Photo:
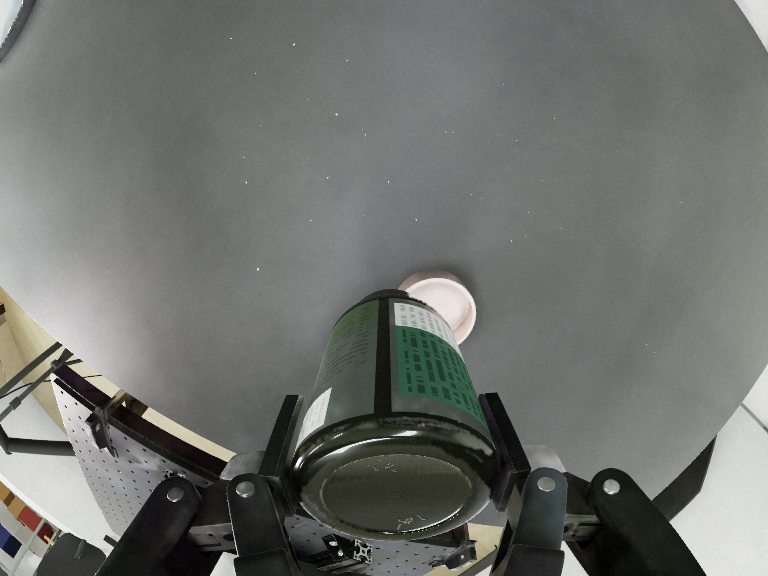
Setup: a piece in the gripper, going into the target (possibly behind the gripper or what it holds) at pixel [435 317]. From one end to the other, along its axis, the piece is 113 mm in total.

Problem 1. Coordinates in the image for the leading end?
(390, 327)
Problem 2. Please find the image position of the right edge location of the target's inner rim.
(472, 311)
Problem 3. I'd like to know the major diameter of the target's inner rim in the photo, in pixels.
77 px
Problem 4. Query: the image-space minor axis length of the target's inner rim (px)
67 px
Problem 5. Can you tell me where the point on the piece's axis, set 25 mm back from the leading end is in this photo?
(391, 350)
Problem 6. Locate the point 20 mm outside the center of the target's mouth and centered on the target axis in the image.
(439, 333)
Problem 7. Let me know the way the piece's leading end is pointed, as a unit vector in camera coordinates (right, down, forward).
[0.00, -0.35, 0.94]
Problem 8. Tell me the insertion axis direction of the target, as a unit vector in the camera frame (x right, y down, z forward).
[0.01, -0.37, 0.93]
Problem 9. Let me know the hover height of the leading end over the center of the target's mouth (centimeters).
1.89 cm
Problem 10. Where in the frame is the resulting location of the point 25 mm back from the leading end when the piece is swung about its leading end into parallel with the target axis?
(391, 351)
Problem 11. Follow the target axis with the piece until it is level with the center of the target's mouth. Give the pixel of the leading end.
(390, 313)
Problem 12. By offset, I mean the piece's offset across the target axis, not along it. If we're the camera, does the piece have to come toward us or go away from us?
away from us
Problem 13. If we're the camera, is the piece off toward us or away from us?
toward us
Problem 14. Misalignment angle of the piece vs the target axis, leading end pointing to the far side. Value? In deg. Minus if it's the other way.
+2
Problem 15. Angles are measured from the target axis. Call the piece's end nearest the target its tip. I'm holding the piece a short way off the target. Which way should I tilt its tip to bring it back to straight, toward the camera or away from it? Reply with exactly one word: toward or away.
toward
